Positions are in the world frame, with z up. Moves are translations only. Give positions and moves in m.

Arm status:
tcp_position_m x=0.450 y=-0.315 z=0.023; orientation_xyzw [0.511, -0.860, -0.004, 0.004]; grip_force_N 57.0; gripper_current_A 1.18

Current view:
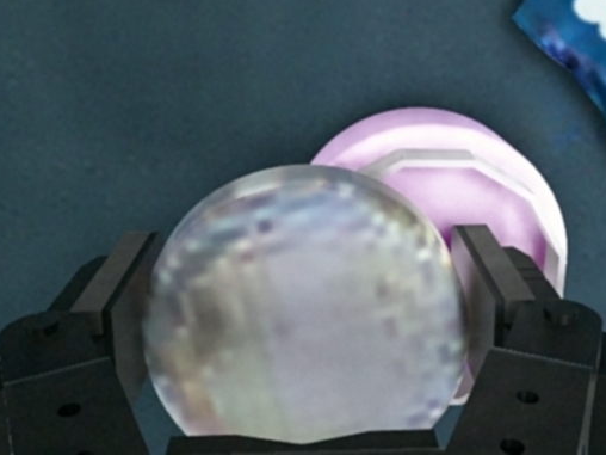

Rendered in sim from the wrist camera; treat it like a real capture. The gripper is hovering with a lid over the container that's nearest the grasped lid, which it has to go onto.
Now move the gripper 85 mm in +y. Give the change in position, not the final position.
x=0.000 y=0.085 z=0.000
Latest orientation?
[0.511, -0.860, -0.004, 0.004]
